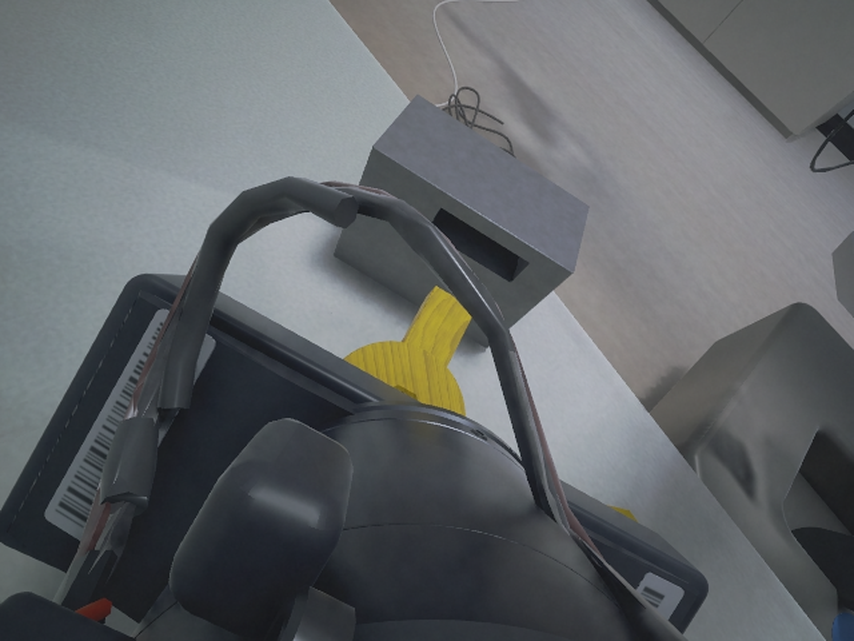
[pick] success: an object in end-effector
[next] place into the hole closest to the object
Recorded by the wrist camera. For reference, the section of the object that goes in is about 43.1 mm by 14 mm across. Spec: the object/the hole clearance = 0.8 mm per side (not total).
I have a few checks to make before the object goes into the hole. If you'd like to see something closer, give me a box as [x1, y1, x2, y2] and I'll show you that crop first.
[280, 110, 610, 440]
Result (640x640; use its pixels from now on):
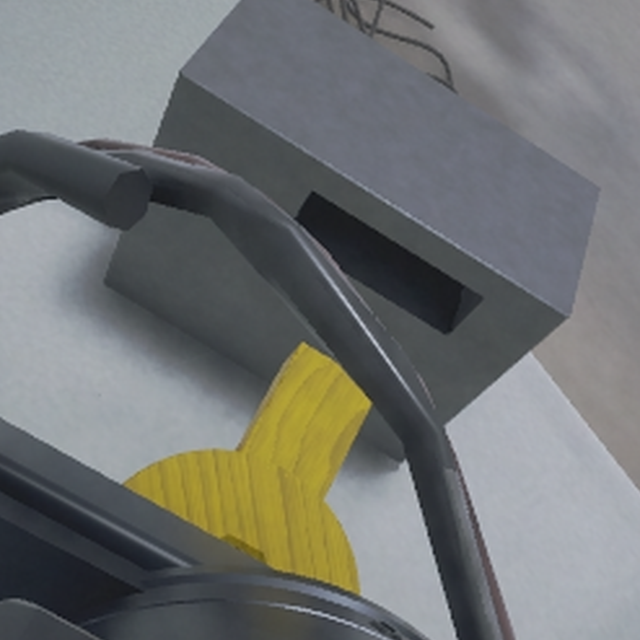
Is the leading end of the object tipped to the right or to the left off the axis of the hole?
right
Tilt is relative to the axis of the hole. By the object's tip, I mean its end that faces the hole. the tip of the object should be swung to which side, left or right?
left
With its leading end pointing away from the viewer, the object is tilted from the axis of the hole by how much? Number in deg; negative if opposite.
-16
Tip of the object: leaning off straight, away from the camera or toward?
Toward
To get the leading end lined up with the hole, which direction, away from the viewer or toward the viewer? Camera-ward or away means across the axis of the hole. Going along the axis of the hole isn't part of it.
toward
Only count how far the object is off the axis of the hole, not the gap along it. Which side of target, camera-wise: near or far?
Far.
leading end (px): x=330, y=375
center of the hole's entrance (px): x=382, y=266
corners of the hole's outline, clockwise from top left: x=311, y=189, x=485, y=297, x=447, y=336, x=283, y=235
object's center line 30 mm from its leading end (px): x=263, y=502
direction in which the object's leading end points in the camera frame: [0.45, -0.82, 0.36]
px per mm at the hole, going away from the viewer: 3.4
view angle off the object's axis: 66 degrees
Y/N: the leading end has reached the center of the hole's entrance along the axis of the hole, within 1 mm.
no
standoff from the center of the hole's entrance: 33.5 mm
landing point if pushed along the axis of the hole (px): x=377, y=272
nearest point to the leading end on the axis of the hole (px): x=335, y=369
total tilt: 16 degrees
